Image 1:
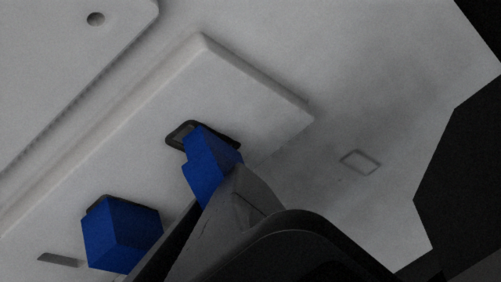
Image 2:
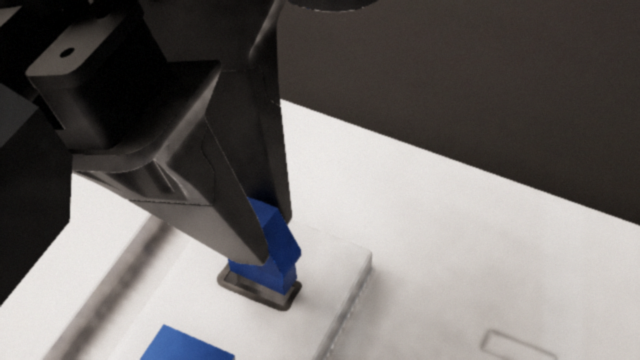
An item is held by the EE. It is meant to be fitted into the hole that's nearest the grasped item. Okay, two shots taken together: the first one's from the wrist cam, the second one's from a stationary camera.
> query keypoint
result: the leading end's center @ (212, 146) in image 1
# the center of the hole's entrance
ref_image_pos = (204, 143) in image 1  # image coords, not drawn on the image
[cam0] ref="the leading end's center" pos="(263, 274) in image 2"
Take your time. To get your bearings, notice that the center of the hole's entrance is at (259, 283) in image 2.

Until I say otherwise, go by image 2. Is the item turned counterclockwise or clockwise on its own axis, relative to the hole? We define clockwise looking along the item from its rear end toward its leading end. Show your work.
Across its leading end, its midline runs from (236, 262) to (291, 286)
Matched to the hole, that would run from (235, 264) to (292, 284)
So it's rolled about 5° clockwise
=> clockwise

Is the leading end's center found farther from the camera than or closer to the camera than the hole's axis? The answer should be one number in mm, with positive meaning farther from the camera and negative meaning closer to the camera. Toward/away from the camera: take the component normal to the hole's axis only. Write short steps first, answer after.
Image 2: leading end at (263, 274), hole at (259, 283)
Image 1: leading end at (212, 146), hole at (204, 143)
Let g be the gap along the axis, d the offset away from image 2's camera, and s the offset to the right in image 2
s ≈ 1.4 mm
In image 2 it looks 2.4 mm out along the axis: 0.55 g + 0.83 d = 2.4
In image 1 it looks 1.5 mm out along the axis: 0.79 g - 0.55 d + 0.27 s = 1.5
Solving: g = 2.3 mm, d = 1.3 mm
=> 1.3

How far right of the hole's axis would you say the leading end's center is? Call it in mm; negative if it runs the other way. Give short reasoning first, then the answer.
Leading end at (263, 274), hole at (259, 283)
Gap along the axis ≈ 2.4 mm
Pushed straight in, it lands at (263, 279)
Its miss has a component of 5.0 px right
Scale that way ≈ 3.53 px/mm
Offset = 5.0 / 3.53 = 1.4 mm
=> 1.4

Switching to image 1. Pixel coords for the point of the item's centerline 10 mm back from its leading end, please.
(220, 172)

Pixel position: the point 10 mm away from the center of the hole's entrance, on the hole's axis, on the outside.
(213, 170)

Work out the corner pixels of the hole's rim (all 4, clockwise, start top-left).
(170, 140), (189, 123), (235, 146), (217, 161)

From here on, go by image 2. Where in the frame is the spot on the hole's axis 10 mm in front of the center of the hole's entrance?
(257, 263)

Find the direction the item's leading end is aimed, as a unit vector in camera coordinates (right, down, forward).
[0.06, 0.67, 0.74]

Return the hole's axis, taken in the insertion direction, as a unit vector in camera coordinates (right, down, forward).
[-0.01, 0.64, 0.77]

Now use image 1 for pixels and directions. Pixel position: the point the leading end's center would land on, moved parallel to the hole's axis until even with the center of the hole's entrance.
(209, 139)

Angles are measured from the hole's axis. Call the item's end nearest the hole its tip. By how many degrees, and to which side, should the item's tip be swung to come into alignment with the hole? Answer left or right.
2 degrees, left

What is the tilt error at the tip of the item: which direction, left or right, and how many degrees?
Right, 2°
